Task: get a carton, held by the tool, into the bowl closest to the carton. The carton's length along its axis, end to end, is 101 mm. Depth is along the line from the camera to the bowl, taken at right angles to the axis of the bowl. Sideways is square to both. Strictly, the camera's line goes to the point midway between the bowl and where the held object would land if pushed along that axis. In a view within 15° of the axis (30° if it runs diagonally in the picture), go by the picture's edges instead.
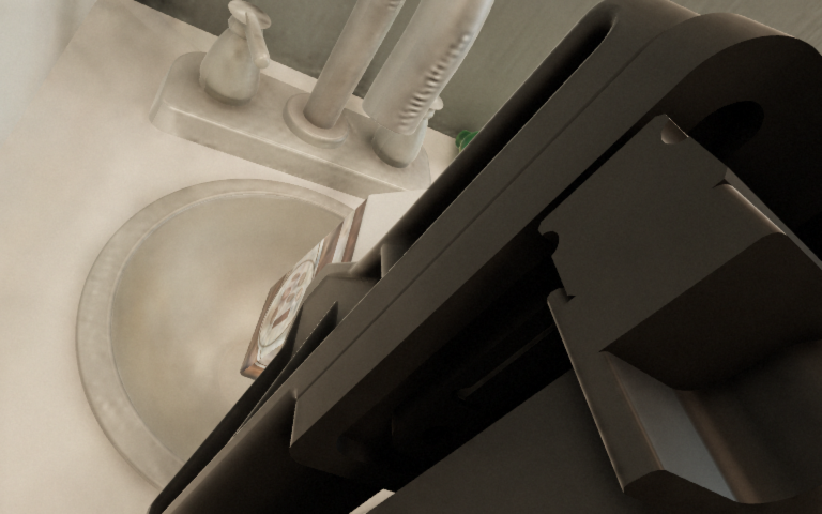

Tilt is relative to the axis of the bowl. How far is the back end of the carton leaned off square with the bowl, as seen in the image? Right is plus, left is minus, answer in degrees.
9°
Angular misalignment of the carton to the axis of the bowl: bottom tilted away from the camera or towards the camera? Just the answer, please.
Away
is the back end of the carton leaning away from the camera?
no
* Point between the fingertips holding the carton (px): [373, 301]
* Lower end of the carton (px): [300, 346]
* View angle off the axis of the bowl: 34°
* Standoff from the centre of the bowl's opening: 11.5 mm
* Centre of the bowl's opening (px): [300, 319]
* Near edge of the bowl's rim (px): [185, 461]
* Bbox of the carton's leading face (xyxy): [238, 285, 351, 408]
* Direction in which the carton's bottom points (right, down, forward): [-0.60, 0.42, 0.68]
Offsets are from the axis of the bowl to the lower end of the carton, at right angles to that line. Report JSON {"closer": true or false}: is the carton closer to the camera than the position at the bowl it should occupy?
{"closer": true}
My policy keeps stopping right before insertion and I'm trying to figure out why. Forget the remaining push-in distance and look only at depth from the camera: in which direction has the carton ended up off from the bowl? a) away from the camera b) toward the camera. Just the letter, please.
b
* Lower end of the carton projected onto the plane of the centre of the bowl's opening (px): [290, 358]
